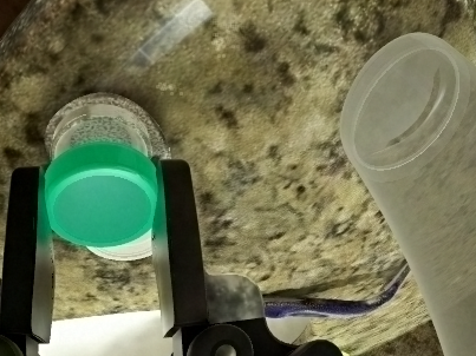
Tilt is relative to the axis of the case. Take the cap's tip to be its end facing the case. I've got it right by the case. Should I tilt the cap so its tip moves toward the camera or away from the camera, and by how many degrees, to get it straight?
Tip toward the camera, 3°
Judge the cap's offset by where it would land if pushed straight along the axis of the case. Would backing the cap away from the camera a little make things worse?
Yes
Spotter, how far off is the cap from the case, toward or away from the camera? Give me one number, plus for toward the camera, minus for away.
-4.1 mm
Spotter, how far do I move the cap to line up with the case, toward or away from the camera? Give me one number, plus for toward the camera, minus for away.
+4.1 mm
